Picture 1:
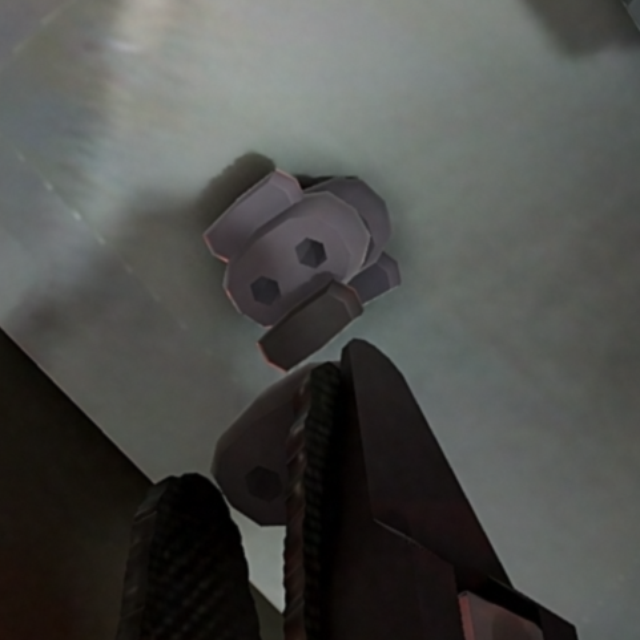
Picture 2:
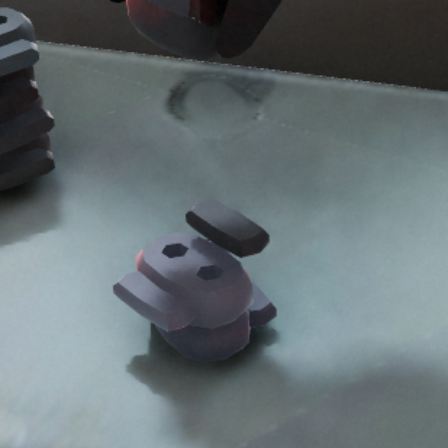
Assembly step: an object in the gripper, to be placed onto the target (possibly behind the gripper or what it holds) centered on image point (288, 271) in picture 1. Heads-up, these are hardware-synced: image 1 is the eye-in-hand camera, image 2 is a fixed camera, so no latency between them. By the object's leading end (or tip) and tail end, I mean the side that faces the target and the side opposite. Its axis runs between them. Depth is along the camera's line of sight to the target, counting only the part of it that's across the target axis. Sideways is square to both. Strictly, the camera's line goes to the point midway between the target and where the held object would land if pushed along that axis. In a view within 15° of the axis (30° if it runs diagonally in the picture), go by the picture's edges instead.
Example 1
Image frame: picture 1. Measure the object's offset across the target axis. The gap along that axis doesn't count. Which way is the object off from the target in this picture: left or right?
right

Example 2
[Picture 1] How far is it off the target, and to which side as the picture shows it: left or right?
12 mm to the right

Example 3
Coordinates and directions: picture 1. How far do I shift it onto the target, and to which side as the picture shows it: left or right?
12 mm to the left
